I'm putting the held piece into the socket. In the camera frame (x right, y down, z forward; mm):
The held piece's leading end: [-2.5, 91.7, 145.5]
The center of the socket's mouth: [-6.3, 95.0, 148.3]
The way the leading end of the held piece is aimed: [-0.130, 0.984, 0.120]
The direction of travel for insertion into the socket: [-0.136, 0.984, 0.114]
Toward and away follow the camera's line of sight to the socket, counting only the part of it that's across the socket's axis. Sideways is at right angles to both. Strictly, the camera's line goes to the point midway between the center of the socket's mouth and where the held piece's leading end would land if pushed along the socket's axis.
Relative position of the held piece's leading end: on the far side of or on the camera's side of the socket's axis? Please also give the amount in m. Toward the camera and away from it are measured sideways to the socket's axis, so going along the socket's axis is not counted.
camera's side, 0.0021 m
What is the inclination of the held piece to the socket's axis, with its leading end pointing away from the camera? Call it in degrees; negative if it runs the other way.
0
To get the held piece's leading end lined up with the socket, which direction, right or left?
left
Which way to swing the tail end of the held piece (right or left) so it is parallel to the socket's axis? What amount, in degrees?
0°
